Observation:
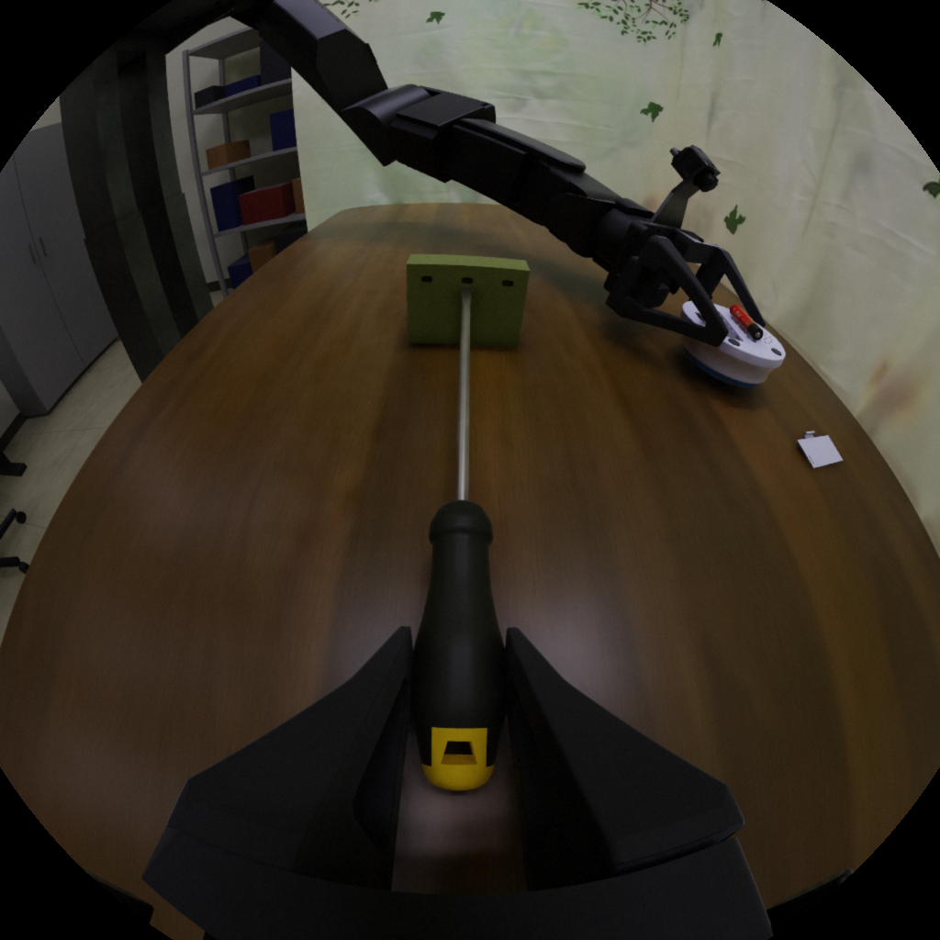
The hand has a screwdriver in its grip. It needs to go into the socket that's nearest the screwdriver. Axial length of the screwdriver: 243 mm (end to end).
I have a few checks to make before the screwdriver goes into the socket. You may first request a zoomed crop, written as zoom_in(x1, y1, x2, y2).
zoom_in(400, 240, 500, 340)
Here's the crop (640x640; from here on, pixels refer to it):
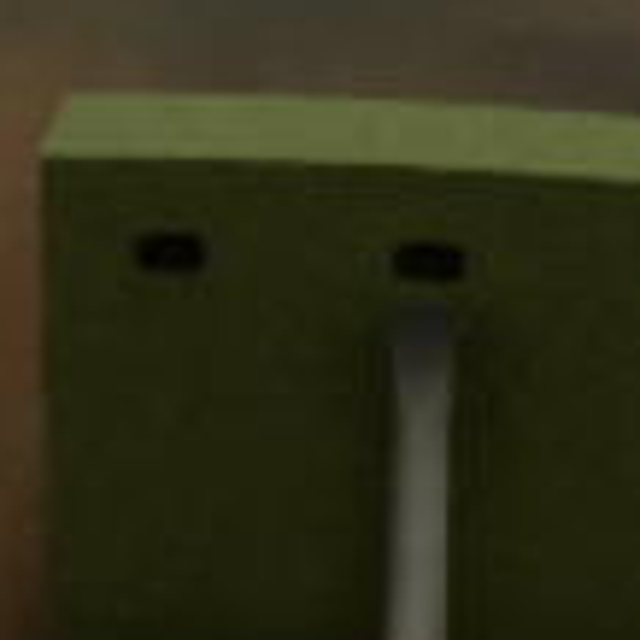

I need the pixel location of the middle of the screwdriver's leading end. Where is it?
(423, 308)

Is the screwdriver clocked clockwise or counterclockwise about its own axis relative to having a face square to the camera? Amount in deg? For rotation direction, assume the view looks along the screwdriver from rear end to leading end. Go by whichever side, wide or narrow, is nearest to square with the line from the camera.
clockwise, 2°

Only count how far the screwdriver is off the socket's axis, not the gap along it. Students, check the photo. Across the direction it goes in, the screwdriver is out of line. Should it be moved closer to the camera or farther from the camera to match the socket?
Closer

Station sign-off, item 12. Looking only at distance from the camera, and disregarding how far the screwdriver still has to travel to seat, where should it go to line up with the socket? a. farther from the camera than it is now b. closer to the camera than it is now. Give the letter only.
b

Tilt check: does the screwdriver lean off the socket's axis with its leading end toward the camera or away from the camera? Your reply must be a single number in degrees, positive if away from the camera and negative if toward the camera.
-7

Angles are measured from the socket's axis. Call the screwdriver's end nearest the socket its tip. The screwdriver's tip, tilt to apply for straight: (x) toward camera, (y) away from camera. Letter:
y

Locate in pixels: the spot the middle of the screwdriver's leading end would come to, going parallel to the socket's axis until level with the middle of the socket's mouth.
(424, 306)

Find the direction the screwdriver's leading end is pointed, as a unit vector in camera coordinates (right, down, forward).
[0.01, -0.82, 0.57]

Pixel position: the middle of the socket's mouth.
(429, 262)

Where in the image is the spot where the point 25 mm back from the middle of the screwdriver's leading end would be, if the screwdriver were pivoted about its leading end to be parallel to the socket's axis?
(420, 409)

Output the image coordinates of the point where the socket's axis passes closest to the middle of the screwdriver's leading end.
(429, 265)
